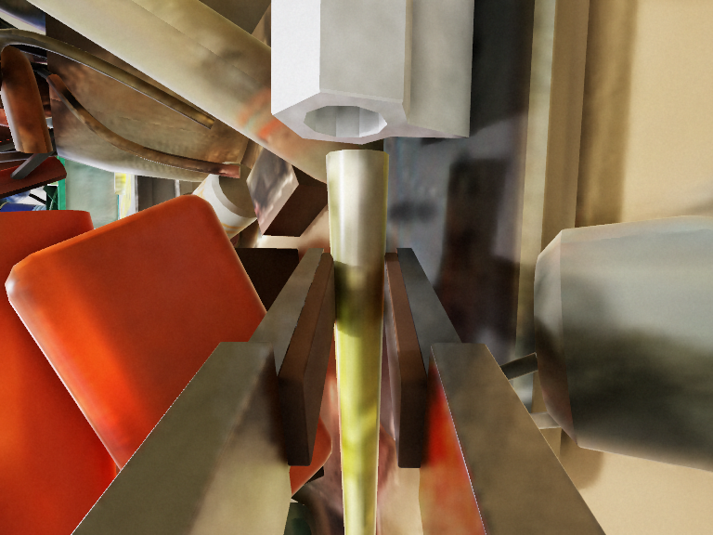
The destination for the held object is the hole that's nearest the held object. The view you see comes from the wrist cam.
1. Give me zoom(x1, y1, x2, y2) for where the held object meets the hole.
zoom(190, 40, 600, 450)
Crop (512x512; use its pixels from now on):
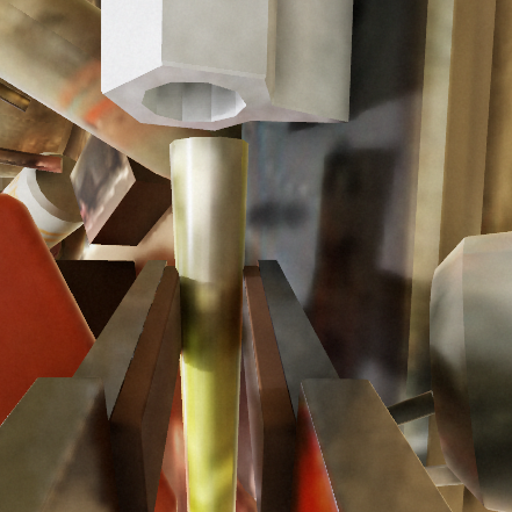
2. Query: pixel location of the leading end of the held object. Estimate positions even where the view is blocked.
x=208, y=143
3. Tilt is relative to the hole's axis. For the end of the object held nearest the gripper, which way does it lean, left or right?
right
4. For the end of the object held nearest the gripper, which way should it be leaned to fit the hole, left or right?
left
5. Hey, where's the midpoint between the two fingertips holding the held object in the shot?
x=212, y=299
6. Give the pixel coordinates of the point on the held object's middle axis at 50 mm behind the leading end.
x=210, y=401
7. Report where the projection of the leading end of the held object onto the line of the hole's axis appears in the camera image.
x=192, y=146
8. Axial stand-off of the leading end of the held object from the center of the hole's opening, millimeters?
8 mm
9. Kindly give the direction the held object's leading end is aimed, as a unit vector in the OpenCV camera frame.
[-0.01, -0.99, -0.17]
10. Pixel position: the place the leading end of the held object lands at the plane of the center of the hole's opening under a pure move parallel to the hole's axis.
x=209, y=100
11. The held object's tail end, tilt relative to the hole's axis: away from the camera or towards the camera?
away
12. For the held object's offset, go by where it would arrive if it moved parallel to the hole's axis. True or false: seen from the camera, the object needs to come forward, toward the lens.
False
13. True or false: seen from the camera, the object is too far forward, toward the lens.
True
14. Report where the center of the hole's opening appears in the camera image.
x=193, y=104
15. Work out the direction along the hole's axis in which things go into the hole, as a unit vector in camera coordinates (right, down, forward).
[0.02, -1.00, -0.06]
